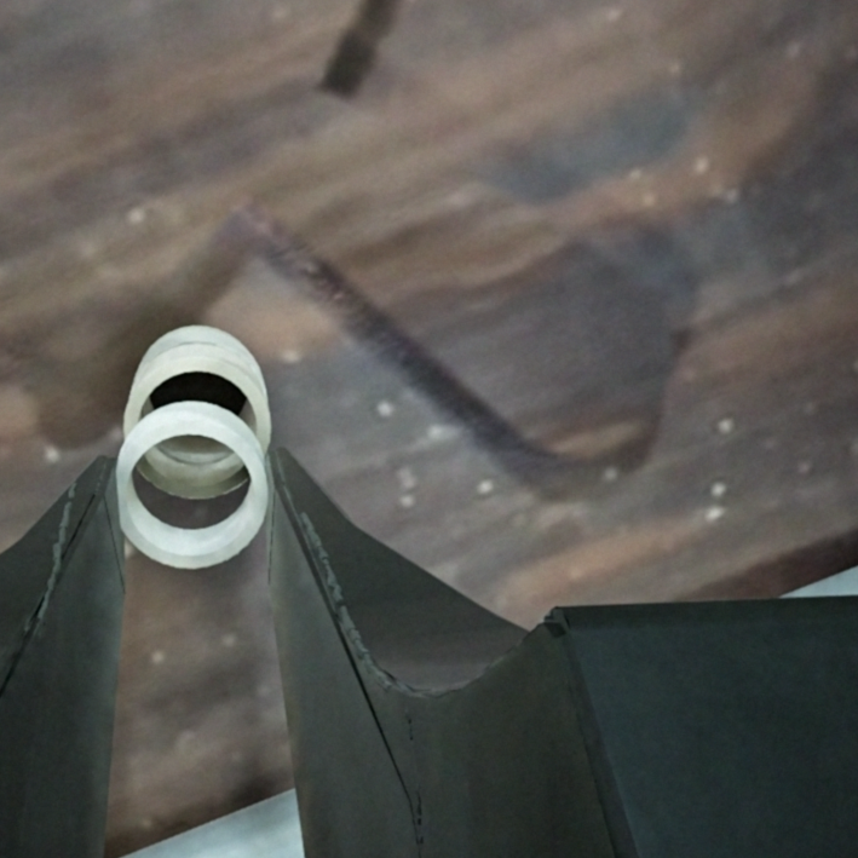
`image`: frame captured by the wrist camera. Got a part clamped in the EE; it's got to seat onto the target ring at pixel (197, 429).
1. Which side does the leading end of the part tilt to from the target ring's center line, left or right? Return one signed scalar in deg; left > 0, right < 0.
0
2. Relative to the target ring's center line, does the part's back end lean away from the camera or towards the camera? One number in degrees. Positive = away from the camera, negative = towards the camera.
0
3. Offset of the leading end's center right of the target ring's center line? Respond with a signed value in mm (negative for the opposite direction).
-0.5
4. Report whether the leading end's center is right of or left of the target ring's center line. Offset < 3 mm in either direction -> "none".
none
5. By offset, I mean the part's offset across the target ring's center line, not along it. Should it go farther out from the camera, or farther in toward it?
Farther in toward the camera, 6.0 mm.
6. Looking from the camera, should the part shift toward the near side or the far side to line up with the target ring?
Near side
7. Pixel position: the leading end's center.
[191, 473]
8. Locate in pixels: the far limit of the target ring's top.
[194, 499]
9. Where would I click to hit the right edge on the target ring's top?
[271, 432]
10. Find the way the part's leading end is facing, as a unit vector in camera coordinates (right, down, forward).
[-0.04, -0.26, 0.96]
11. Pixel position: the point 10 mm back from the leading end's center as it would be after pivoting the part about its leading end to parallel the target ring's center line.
[190, 495]
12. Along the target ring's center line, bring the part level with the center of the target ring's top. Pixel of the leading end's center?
[192, 468]
